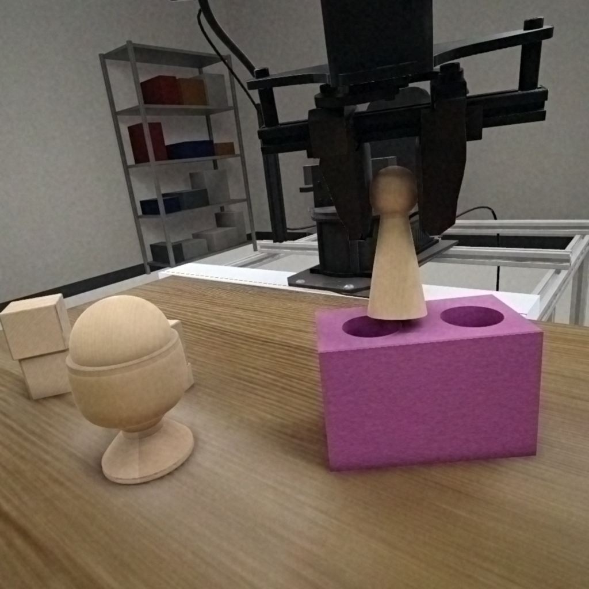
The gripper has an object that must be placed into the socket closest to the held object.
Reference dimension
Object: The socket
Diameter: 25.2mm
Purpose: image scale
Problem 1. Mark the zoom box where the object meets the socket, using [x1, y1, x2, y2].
[220, 80, 500, 360]
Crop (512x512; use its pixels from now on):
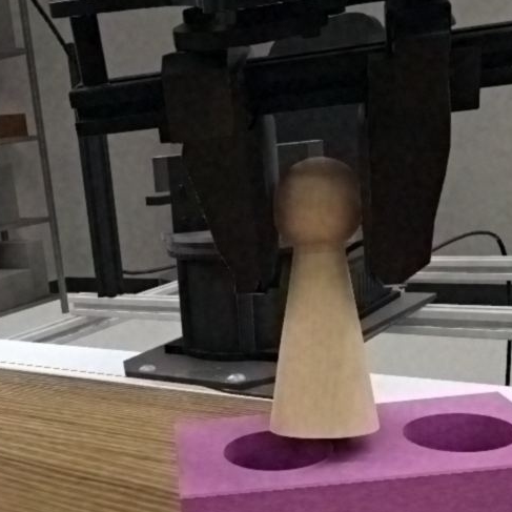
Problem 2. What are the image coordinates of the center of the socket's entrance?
x=277, y=449
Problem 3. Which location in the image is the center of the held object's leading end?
x=323, y=429
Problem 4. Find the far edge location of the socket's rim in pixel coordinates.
x=277, y=430
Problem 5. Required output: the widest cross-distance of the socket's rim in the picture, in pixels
110 px
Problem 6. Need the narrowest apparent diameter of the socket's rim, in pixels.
40 px
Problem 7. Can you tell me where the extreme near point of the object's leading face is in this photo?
x=326, y=438
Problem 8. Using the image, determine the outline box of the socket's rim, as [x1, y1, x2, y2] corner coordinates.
[223, 429, 333, 470]
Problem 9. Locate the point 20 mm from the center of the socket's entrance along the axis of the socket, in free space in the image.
x=272, y=366
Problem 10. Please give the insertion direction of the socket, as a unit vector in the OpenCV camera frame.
[0.11, 0.95, 0.29]
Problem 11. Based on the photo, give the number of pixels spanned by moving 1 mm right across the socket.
4.4
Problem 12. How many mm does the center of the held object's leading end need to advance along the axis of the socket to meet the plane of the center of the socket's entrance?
5 mm
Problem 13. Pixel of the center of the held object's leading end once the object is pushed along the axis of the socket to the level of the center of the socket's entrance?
x=324, y=448
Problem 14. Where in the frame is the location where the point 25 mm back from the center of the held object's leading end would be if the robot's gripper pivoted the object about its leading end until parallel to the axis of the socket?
x=318, y=322
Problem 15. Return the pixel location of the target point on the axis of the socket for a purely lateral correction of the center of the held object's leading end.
x=276, y=430
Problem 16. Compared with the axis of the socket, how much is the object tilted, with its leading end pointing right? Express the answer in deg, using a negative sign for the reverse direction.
-1
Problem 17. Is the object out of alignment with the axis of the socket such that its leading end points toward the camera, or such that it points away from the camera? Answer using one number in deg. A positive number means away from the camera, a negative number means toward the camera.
-11
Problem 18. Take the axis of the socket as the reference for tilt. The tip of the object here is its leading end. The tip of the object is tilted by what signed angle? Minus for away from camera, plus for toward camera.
+11°
